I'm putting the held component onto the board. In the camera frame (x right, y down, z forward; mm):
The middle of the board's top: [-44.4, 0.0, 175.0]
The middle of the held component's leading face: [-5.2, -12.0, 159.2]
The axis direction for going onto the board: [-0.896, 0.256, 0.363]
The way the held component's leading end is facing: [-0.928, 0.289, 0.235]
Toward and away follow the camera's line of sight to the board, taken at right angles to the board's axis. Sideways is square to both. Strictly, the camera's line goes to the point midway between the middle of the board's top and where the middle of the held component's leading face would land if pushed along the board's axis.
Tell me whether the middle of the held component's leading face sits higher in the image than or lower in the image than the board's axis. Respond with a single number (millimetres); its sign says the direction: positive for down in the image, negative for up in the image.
-1

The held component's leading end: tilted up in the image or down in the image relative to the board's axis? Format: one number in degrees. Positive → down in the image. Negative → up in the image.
1

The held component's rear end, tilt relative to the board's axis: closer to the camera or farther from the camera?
Farther
